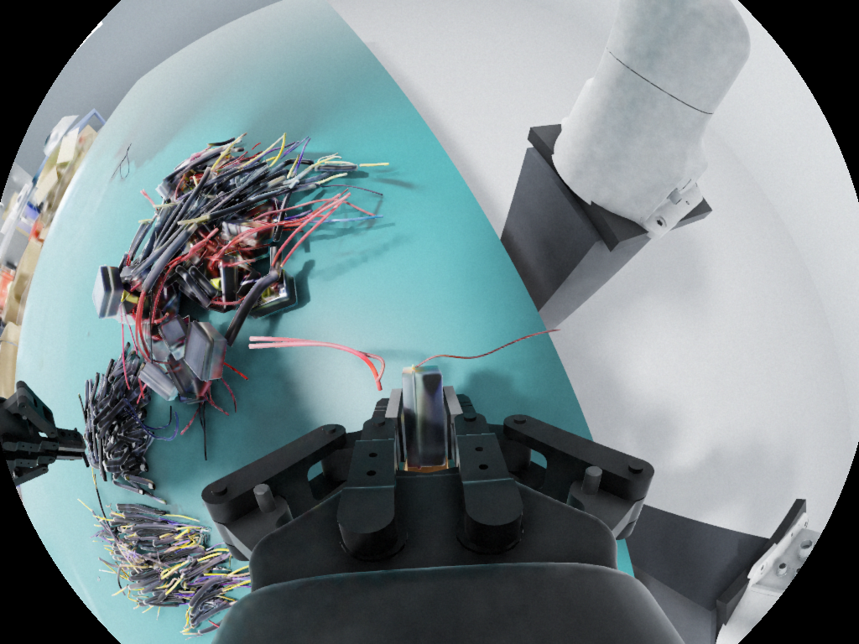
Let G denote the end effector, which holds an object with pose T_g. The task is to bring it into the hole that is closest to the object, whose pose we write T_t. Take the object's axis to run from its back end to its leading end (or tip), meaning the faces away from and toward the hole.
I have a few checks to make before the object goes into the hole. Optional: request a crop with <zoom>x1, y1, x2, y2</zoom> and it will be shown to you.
<zoom>310, 280, 550, 520</zoom>
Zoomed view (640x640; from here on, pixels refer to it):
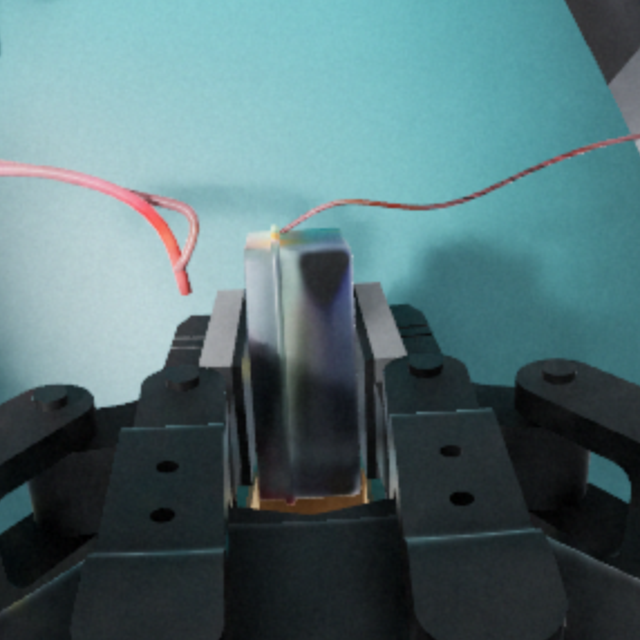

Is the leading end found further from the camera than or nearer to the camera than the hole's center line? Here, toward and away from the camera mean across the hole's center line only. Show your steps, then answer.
Leading end at [307, 478], hole at [309, 508]
Gap along the axis ≈ 3.7 mm
Pushed straight in, it lands at [308, 495]
Its miss has a component of 13.9 px further from the camera
Scale that way ≈ 2.55 px/mm
Offset = 13.9 / 2.55 = 5.5 mm
So: further

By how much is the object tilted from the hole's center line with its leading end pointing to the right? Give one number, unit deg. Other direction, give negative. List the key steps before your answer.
Leading end at [307, 478]
50 mm back along its center line: [292, 219]
If it were straight, that would be at [294, 220]
The difference has a component of 1.1 px to the left
At about 5.72 px/mm, that's 1.1 / 5.72 = 0.2 mm
Its back end leans asin(0.2 / 50) = 0° that way
So: 0

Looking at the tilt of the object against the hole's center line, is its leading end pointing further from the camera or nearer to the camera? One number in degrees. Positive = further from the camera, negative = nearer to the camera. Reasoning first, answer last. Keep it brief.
If it were straight, the object would be seen about 62° from end-on
It's seen about 64° from end-on
Its back end leans 64 - 62 = 2° further from the camera, so its leading end points nearer to the camera
So: -2

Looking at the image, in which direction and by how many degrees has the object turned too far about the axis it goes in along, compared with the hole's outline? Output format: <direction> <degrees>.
counterclockwise 3

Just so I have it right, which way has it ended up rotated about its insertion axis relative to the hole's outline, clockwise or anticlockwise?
Anticlockwise
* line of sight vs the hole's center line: 60°
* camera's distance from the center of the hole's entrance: 15.6 cm
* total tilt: 2°
